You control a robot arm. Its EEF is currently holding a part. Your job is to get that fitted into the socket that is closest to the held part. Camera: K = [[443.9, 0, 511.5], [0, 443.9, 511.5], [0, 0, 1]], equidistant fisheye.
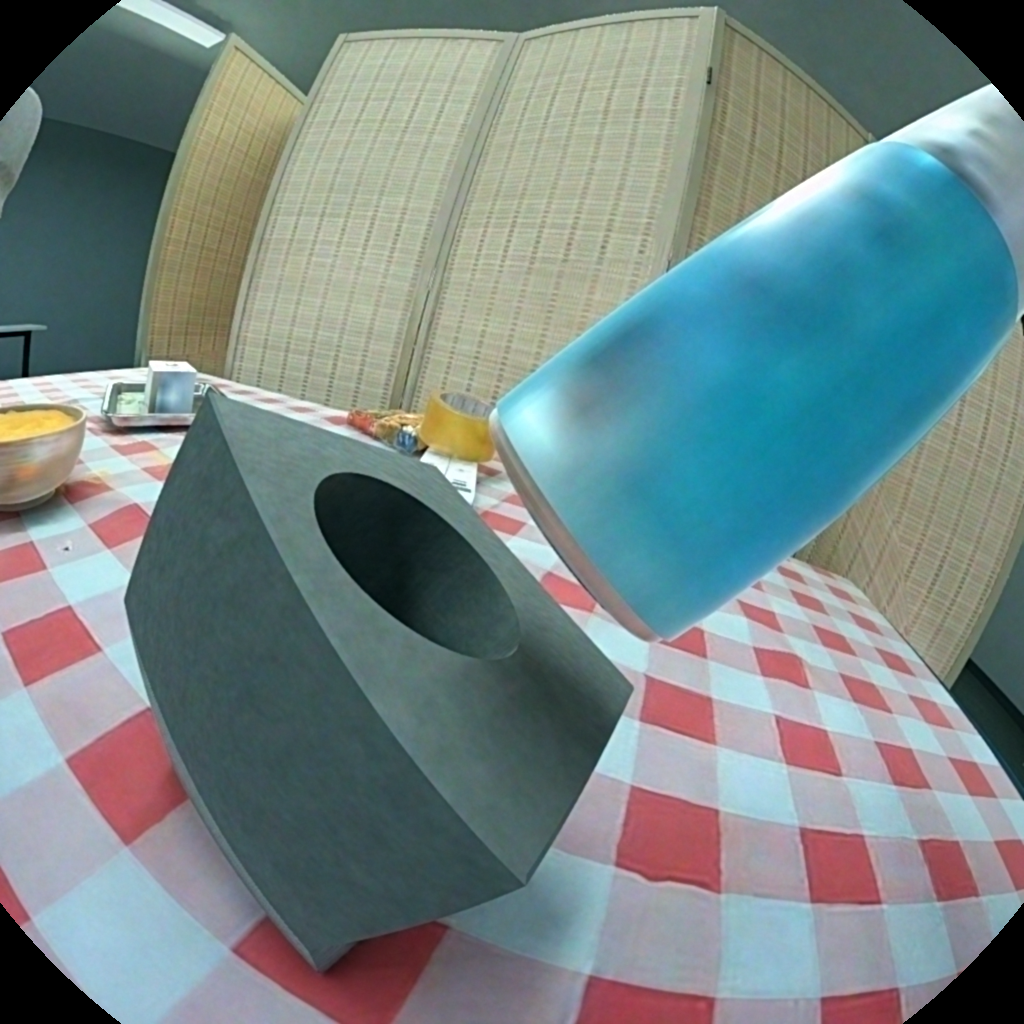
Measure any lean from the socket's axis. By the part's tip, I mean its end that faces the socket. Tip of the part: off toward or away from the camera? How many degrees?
Away, 3°

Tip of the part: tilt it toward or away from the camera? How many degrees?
Toward, 3°

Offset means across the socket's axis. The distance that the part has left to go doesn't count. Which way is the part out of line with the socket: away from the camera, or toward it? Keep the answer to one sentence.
It is out of line toward the camera.

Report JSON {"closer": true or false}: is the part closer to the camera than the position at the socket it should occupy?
{"closer": true}

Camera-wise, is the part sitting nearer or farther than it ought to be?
nearer

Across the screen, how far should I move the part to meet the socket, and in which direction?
15 mm to the left

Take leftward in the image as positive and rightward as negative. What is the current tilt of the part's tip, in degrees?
10°

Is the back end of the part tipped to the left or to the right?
right

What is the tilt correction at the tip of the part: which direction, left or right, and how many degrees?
Right, 10°
